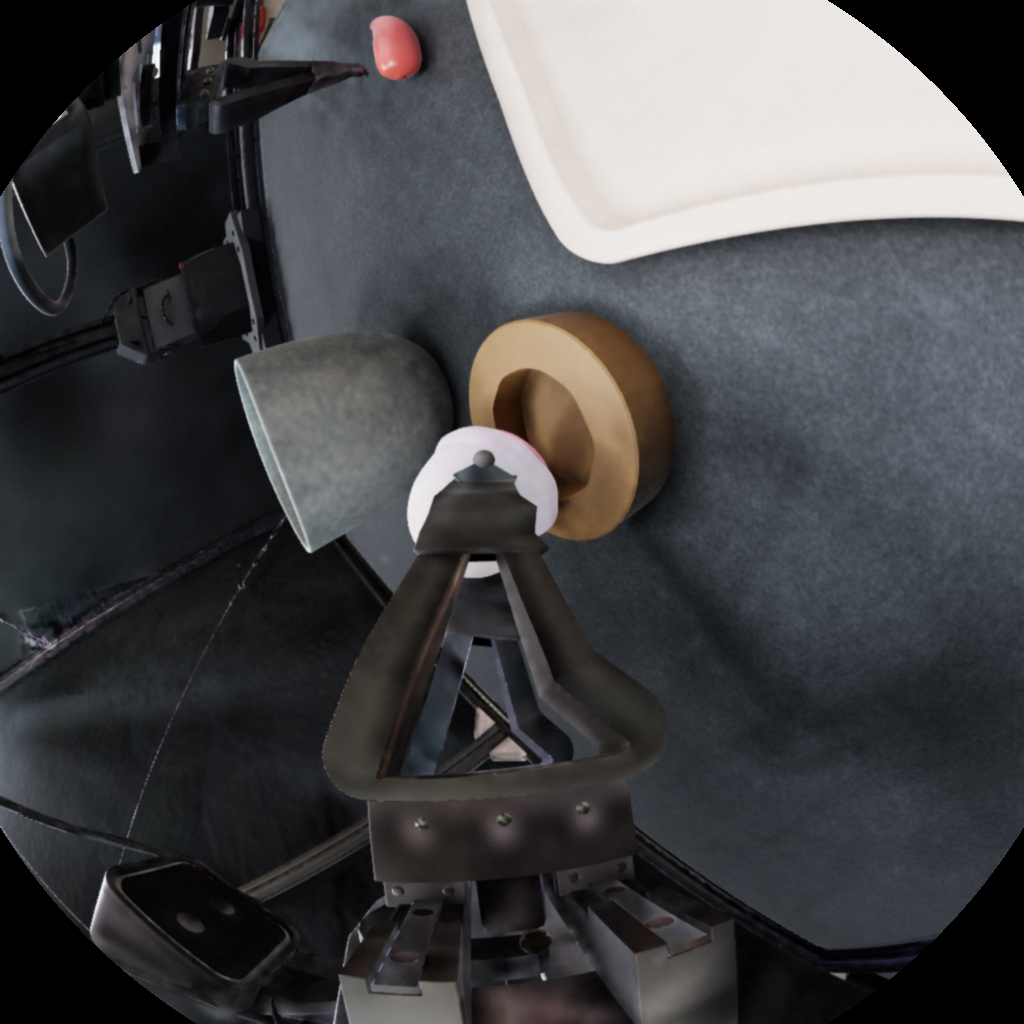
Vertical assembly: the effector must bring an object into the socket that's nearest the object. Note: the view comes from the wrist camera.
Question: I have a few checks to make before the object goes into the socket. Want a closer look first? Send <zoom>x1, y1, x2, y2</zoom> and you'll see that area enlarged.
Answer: <zoom>380, 290, 670, 580</zoom>
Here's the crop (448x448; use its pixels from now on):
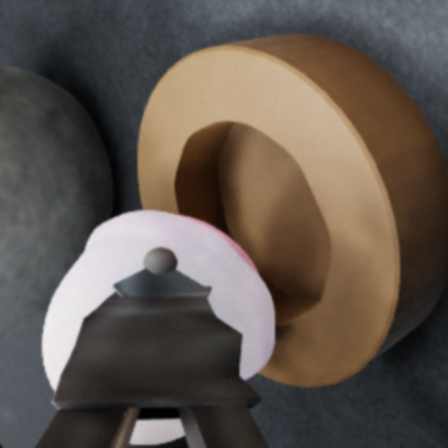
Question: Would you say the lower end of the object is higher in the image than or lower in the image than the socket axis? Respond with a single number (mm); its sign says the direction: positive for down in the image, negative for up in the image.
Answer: 4
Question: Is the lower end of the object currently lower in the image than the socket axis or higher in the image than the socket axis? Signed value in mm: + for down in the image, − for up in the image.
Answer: 4
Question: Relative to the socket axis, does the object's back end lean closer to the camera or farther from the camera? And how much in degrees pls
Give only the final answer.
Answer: 7° closer
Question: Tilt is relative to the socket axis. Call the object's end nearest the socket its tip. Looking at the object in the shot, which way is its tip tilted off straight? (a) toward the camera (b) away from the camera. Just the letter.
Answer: b
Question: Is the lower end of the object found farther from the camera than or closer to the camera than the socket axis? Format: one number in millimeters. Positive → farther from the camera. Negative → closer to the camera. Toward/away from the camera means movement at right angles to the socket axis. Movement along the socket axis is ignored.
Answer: 12
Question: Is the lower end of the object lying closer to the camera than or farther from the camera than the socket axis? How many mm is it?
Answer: 12 mm farther
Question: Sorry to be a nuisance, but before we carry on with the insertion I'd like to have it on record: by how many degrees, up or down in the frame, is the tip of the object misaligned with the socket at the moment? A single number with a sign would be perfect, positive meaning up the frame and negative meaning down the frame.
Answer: +22°
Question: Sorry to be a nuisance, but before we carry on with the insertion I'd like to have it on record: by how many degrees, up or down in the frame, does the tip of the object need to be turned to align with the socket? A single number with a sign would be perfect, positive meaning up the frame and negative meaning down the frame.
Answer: -22°
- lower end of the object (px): (199,270)
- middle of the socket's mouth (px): (244,227)
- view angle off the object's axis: 53°
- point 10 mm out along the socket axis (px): (211,242)
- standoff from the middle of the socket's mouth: 8 mm
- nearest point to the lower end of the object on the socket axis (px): (217,239)
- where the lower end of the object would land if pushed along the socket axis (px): (225,257)
